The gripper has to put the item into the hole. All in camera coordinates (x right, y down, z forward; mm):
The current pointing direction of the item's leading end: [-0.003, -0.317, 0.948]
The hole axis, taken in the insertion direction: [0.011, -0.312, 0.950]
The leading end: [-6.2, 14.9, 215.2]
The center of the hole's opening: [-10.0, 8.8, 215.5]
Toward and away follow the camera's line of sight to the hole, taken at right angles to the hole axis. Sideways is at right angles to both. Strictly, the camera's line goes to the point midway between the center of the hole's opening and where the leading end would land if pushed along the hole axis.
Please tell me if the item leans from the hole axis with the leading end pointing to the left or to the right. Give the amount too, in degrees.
Left, 1°

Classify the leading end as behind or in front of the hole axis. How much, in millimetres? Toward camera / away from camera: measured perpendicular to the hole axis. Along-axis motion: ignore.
Behind, 5 mm

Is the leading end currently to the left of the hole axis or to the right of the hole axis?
Right
